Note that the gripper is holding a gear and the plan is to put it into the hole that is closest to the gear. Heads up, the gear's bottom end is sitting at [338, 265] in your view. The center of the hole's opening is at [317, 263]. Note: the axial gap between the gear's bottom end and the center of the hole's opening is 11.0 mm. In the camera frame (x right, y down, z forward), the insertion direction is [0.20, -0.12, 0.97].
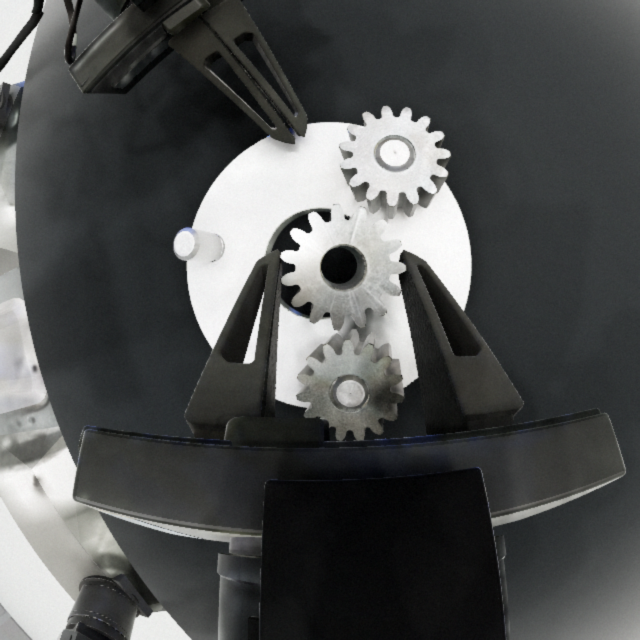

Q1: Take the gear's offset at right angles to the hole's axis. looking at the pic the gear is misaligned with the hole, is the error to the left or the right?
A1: to the right

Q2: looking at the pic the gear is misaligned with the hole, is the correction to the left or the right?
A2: to the left

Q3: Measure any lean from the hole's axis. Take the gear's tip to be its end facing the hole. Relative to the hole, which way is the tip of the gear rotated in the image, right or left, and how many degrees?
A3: Left, 11 degrees

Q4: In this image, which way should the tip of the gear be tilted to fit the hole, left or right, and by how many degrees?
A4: Right, 11 degrees

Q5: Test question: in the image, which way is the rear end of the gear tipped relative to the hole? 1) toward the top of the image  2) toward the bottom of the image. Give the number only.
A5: 2

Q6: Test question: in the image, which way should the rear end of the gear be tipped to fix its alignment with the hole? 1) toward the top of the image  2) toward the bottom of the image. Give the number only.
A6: 1

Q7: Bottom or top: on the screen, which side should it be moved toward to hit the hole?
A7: top

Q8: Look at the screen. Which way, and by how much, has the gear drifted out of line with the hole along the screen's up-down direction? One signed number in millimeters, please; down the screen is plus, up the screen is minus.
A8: +2 mm

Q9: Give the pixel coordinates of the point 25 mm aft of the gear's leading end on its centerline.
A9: [343, 267]

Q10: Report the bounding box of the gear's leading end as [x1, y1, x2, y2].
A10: [287, 214, 390, 316]

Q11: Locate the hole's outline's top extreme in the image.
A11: [317, 207]

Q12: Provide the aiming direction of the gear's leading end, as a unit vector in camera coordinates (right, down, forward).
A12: [0.00, -0.19, 0.98]

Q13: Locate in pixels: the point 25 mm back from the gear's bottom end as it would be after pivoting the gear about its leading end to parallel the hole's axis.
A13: [328, 262]

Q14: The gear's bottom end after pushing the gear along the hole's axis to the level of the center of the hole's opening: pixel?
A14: [342, 266]

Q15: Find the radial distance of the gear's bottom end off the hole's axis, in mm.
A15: 11 mm
